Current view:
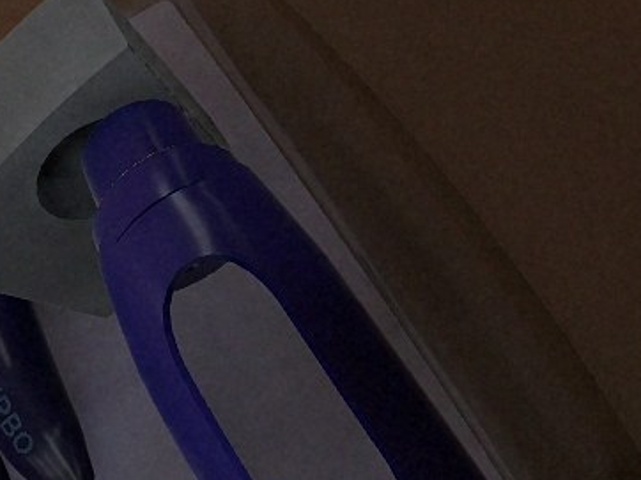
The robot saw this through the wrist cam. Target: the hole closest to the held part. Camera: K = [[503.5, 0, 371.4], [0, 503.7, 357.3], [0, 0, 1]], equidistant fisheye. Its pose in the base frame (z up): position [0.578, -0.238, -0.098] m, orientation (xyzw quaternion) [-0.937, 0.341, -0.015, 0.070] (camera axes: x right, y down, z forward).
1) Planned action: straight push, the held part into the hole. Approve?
No. Move the held part 9.0 mm left and 5.8 mm to the far side. Then guide it straight in.
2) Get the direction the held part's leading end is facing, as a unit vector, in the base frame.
[0.10, 0.99, -0.02]
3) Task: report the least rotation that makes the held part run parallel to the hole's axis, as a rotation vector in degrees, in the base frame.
[1, 0, 0]
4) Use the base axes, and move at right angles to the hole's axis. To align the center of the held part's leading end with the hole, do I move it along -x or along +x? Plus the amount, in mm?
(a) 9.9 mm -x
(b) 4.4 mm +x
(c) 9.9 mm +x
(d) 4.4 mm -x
a
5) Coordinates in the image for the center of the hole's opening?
(101, 171)
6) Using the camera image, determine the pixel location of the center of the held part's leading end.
(133, 143)
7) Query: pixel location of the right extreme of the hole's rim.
(162, 137)
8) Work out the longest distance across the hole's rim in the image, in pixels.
139
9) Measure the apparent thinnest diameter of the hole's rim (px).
89
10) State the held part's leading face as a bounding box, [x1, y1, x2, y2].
[79, 96, 185, 185]
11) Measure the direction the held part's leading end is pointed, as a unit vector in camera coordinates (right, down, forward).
[-0.56, -0.81, 0.15]
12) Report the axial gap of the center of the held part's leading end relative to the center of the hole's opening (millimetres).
2.7
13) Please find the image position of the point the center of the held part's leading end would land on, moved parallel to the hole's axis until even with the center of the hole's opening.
(129, 135)
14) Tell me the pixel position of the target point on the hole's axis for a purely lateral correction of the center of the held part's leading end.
(105, 179)
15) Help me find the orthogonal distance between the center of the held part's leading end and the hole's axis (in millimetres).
10.8
